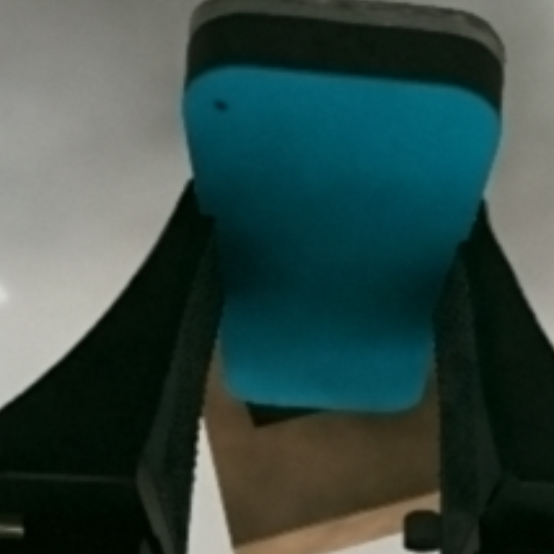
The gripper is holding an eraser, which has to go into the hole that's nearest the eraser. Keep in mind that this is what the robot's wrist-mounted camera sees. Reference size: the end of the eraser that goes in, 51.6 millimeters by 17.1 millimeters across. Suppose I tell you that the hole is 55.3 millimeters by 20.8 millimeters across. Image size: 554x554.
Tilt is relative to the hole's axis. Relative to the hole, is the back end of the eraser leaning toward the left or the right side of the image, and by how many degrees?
Toward the right side, 2 degrees

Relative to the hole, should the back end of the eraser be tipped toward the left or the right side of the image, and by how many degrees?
Toward the left side, 2 degrees

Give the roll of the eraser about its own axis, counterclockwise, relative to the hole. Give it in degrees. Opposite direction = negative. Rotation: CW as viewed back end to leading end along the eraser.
-18

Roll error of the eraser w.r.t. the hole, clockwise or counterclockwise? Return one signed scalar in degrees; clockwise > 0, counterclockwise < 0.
18

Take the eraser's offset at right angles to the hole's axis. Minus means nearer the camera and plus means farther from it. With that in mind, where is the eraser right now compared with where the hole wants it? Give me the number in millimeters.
-12.0 mm

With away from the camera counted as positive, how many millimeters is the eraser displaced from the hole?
-12.0 mm

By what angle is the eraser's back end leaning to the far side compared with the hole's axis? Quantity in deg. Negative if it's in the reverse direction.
2

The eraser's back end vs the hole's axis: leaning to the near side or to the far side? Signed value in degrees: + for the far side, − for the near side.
2

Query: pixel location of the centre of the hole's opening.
(334, 375)

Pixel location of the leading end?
(324, 380)

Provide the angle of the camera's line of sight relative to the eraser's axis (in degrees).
28 degrees

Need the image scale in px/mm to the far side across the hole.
3.1

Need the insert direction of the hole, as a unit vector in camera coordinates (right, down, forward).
[-0.08, 0.46, 0.89]

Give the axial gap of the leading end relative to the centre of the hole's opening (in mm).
20.9 mm

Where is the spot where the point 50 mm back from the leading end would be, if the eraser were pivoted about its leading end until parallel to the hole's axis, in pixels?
(326, 275)

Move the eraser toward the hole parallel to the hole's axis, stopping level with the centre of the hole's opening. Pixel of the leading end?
(324, 412)
